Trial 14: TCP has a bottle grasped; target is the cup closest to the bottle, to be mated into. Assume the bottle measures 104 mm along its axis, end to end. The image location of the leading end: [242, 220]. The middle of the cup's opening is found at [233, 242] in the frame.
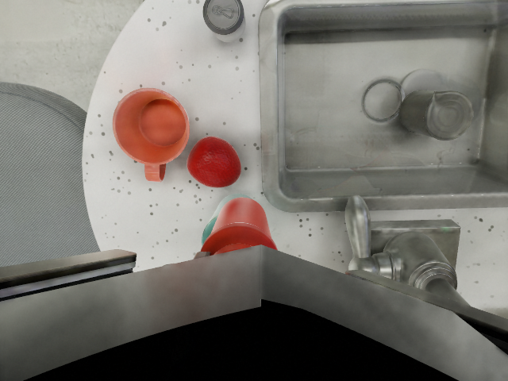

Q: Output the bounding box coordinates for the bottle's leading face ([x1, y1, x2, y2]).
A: [218, 196, 266, 242]
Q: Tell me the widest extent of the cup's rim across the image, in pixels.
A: 61
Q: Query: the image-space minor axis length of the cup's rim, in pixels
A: 56
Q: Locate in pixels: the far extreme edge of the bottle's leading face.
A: [239, 242]
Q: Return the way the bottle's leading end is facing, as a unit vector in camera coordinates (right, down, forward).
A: [-0.01, -0.20, 0.98]
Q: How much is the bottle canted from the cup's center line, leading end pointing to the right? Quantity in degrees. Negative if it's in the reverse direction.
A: 0
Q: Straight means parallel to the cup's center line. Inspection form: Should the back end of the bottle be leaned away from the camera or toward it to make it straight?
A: The back end should be leaned 4° away from the camera.
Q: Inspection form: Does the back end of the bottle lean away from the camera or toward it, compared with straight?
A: The back end leans 4° toward the camera.
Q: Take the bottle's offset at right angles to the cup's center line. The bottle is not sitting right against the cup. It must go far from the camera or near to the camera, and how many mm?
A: Far from the camera, by 30.4 mm.
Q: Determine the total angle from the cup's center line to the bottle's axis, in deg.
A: 4
